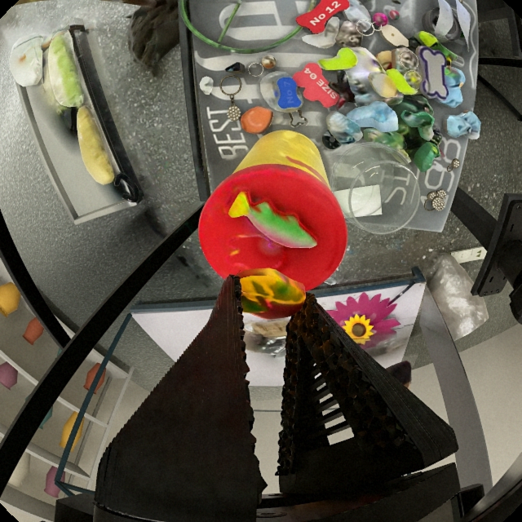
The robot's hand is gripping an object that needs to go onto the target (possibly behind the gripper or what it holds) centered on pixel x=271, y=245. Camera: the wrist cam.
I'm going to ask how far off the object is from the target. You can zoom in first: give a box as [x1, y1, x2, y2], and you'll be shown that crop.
[150, 70, 470, 390]
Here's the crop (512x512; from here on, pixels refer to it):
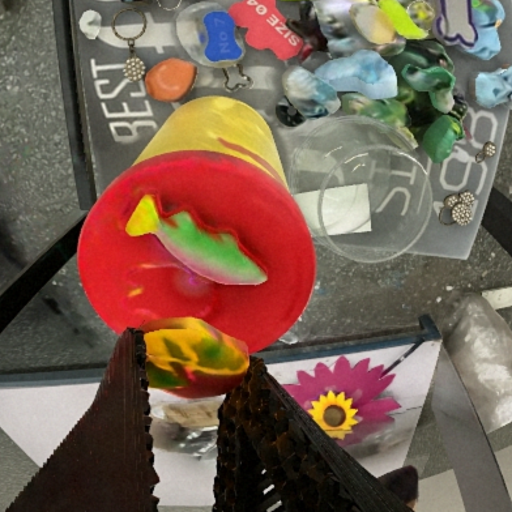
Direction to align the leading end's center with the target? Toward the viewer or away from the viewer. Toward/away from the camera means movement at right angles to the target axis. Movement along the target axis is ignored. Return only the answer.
away
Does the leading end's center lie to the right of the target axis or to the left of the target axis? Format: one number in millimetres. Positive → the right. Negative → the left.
1
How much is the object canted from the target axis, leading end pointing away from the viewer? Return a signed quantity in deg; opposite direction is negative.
0
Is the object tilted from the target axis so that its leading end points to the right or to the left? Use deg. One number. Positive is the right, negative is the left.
-4
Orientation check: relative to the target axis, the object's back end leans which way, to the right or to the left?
right
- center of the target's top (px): (194, 280)
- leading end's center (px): (186, 354)
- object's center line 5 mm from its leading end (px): (185, 369)
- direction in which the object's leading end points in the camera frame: [0.05, -0.63, 0.78]
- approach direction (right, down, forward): [0.12, -0.62, 0.77]
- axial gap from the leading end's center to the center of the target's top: 44 mm
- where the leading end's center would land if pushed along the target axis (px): (199, 262)
